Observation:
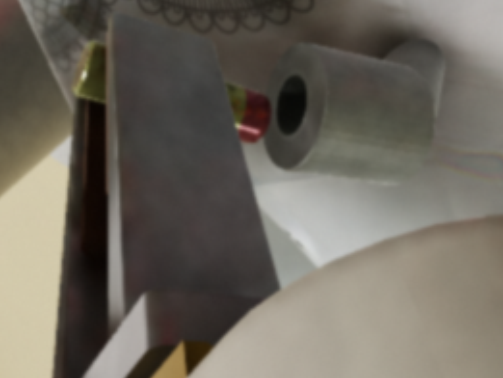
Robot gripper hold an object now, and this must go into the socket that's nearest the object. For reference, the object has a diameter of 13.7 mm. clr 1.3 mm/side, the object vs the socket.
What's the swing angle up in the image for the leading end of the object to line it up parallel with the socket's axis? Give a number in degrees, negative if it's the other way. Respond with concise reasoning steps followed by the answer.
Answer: Leading end at (264, 120)
50 mm back along its center line: (81, 66)
If it were straight, that would be at (75, 88)
The difference has a component of 22.4 px up in the image
At about 4.3 px/mm, that's 22.4 / 4.3 = 5.2 mm
Its rear end leans asin(5.2 / 50) = 6° that way, so its leading end points down in the image
Answer: 6

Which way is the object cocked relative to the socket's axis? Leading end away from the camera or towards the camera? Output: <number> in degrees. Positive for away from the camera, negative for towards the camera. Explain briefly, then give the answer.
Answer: If it were straight, the object would be seen about 64° from end-on
It's seen about 64° from end-on
Its rear end leans 64 - 64 = 0°
Answer: 0

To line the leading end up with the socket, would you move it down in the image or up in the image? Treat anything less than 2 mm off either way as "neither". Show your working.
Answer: Leading end at (264, 120), socket at (291, 104)
Gap along the axis ≈ 6.8 mm
Pushed straight in, it lands at (286, 124)
Its miss has a component of 20.1 px down in the image
Scale that way ≈ 3.75 px/mm
Offset = 20.1 / 3.75 = 5.4 mm
Answer: up
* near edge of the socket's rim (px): (306, 107)
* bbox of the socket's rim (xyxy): [276, 74, 307, 135]
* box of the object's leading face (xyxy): [253, 98, 276, 143]
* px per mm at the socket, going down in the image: 3.7
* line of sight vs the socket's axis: 61°
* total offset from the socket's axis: 5.4 mm
